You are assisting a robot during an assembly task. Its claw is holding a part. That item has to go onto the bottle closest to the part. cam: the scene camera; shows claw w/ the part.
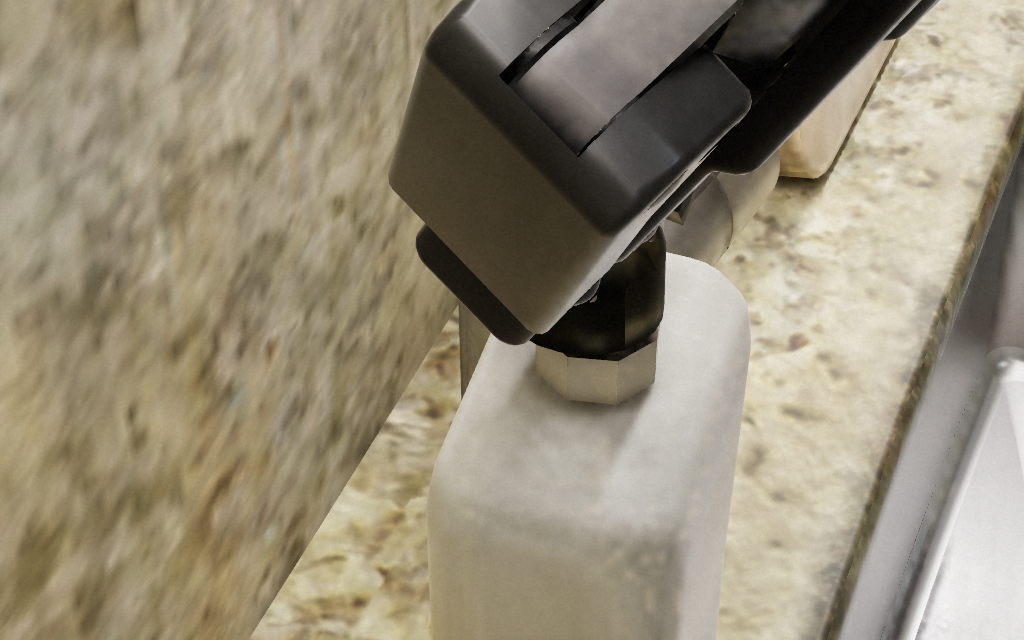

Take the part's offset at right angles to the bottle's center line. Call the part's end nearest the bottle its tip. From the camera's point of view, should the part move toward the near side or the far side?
Toward the near side.
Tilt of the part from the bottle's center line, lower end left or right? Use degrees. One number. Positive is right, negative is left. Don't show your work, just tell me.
+1
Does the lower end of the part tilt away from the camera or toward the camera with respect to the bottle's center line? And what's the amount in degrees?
Toward, 1 deg
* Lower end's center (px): (580, 303)
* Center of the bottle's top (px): (598, 317)
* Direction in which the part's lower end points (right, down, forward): [0.02, 0.75, 0.66]
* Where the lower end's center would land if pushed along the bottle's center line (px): (579, 313)
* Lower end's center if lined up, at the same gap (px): (599, 308)
